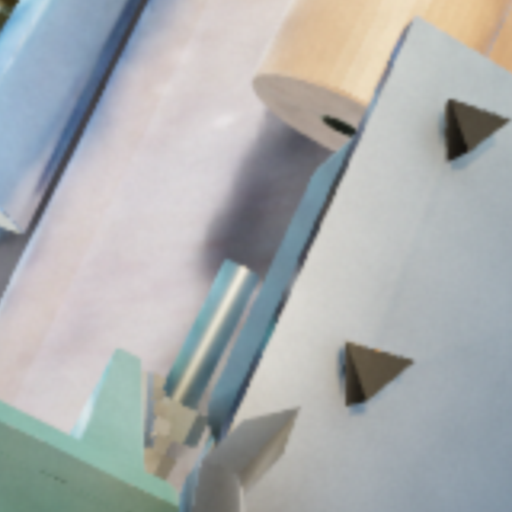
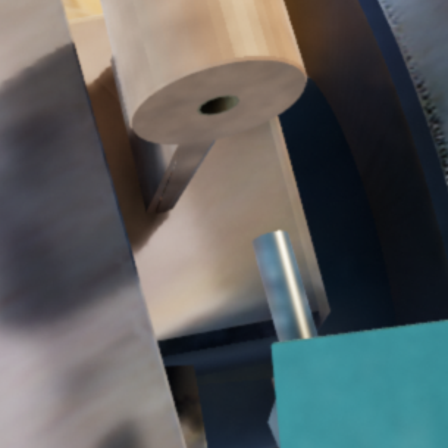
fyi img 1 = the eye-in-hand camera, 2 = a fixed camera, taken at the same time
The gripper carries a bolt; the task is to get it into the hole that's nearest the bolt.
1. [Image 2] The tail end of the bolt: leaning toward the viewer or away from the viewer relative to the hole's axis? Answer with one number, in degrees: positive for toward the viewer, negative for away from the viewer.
0

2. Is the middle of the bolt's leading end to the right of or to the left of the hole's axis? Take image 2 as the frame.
Right

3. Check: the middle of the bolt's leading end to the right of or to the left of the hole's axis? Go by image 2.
Right

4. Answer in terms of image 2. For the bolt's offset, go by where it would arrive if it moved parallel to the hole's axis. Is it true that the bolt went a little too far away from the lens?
No

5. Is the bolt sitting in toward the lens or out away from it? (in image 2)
in

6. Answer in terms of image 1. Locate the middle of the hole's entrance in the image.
[341, 126]

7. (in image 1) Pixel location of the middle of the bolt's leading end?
[242, 268]

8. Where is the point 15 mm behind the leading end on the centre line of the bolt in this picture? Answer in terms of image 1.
[198, 359]

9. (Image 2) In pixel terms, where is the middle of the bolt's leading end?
[269, 237]

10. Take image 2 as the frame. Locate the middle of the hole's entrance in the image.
[218, 105]

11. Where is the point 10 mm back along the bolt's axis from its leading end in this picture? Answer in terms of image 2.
[286, 296]

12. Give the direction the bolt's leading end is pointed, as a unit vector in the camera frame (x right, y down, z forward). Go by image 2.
[-0.19, -0.92, 0.34]

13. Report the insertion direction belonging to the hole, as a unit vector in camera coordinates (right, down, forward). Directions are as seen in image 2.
[-0.19, -0.92, 0.35]

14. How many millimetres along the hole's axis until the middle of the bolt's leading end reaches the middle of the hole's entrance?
27.5 mm

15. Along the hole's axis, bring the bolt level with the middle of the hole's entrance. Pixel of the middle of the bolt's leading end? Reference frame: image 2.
[227, 87]

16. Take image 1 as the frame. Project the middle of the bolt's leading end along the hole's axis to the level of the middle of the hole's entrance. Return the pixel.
[322, 107]

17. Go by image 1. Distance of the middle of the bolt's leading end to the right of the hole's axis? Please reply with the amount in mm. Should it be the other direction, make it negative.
-3.9

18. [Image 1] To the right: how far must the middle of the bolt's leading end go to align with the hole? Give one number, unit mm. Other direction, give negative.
3.9
